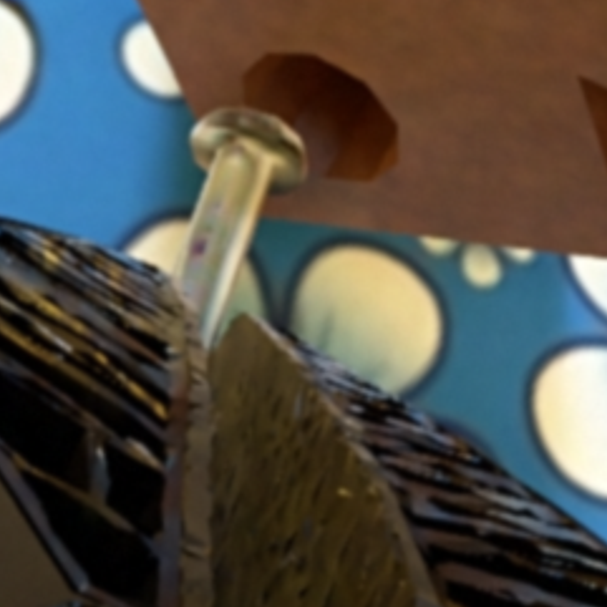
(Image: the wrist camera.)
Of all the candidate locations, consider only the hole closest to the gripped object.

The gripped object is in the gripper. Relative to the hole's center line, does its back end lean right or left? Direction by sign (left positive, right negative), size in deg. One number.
-10.8
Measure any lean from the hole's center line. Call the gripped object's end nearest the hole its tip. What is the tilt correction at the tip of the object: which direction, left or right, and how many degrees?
Right, 10.8°
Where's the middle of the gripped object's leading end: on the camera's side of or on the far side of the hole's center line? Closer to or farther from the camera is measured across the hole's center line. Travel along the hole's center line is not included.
Far side
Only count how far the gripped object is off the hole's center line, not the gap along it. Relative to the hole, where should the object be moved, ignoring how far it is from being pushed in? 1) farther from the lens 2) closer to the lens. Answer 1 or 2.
2
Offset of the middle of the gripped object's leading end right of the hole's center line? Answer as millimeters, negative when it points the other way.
-4.3
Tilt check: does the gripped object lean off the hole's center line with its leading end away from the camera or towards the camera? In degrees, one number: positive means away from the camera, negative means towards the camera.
-1.6
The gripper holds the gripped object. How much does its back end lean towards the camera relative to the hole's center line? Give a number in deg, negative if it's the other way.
-1.6
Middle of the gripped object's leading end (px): (256, 132)
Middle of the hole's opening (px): (319, 118)
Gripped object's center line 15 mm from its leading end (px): (209, 263)
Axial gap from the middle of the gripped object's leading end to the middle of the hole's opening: 0.9 mm
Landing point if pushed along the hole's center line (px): (260, 125)
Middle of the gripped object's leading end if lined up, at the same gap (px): (315, 125)
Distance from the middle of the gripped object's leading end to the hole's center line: 7.4 mm
